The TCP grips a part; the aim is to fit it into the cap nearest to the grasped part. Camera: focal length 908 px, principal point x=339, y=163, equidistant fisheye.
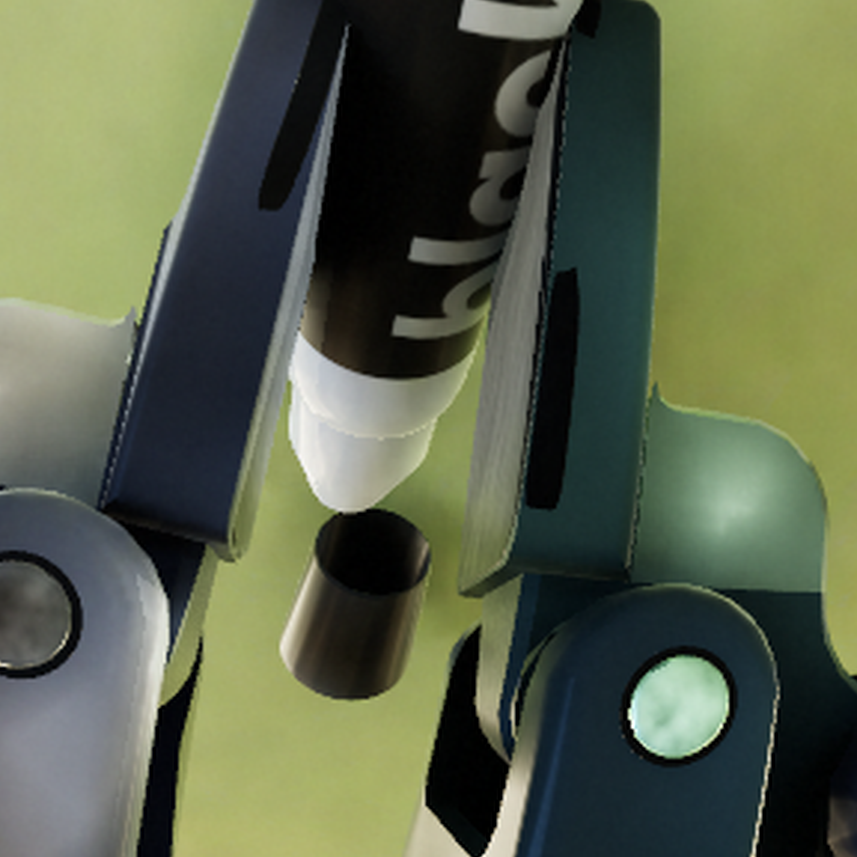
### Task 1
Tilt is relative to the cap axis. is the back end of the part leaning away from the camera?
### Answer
no

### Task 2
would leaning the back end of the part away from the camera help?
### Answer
yes

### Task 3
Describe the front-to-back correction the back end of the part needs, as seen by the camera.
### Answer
Leaning away from the camera

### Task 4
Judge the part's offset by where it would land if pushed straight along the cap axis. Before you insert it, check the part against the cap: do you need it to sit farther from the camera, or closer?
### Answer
Farther

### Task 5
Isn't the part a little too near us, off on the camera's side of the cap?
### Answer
Yes

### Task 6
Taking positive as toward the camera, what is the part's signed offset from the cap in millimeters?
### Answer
+6.3 mm

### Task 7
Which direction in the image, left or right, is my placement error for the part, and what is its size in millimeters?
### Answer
Left, 5.0 mm

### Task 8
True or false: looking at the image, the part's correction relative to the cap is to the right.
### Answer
True

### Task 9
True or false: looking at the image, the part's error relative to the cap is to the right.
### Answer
False
